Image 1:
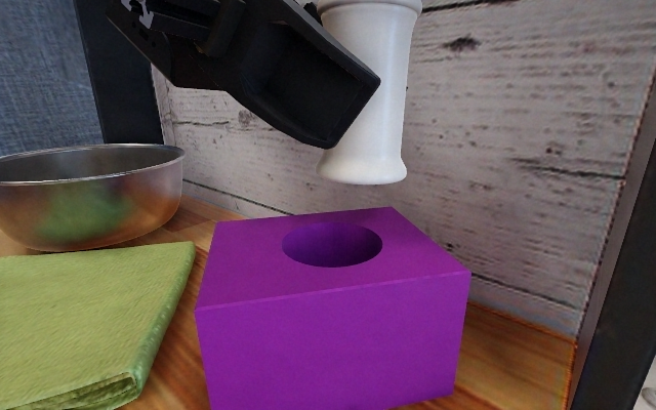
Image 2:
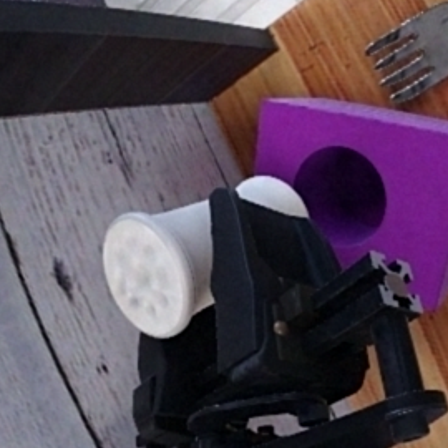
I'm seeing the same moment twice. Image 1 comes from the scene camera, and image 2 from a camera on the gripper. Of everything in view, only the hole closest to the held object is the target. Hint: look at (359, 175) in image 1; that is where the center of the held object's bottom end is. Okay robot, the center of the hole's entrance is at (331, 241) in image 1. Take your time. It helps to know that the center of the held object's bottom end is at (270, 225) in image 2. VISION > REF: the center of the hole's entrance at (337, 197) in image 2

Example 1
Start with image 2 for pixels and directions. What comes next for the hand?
Tilt the held object's tail end 3° closer to the camera, pivoting on its leading end. Shift the held object 14.1 mm closer to the camera. Then slide it straight in.
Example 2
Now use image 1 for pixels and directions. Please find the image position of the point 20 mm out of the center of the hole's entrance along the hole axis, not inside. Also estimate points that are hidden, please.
(331, 182)
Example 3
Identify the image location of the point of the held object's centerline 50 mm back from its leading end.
(369, 6)
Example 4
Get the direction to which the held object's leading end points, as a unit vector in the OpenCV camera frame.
[-0.02, 0.96, 0.29]
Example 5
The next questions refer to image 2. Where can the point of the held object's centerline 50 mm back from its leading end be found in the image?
(142, 277)
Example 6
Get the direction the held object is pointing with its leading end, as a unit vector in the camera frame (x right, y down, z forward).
[0.59, -0.20, 0.78]
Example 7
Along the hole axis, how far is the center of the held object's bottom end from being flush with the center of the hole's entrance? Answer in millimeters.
19.6 mm
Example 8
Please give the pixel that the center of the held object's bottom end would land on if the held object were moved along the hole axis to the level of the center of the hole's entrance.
(302, 212)
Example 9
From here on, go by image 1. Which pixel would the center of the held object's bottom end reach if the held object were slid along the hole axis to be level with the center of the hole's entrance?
(358, 228)
